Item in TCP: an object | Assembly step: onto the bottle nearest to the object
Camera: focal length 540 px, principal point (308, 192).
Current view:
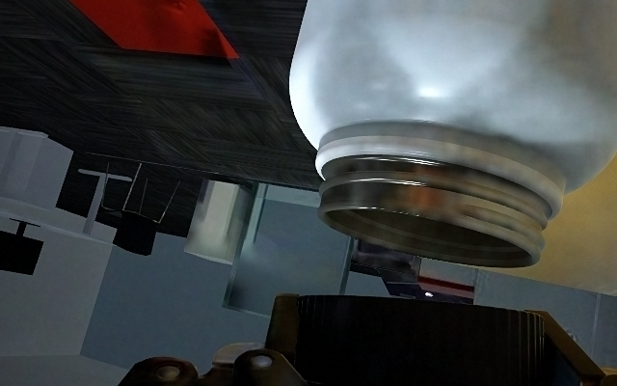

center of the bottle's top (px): (422, 241)
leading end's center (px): (414, 306)
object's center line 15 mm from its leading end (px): (412, 361)
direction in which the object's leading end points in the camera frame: [0.09, -0.97, 0.24]
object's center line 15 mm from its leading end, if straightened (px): (404, 360)
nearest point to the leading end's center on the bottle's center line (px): (410, 302)
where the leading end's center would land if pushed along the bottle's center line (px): (425, 251)
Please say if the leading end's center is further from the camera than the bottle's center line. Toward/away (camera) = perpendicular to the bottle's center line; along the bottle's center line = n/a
yes
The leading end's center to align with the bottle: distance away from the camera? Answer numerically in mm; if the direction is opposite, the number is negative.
-15.6
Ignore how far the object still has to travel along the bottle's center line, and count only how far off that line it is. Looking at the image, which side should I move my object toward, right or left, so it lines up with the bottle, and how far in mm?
Left, 1.4 mm
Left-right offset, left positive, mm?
-1.4 mm
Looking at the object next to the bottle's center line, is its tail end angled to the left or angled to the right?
right
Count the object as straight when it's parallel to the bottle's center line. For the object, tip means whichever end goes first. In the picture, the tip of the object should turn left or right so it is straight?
right
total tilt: 9°
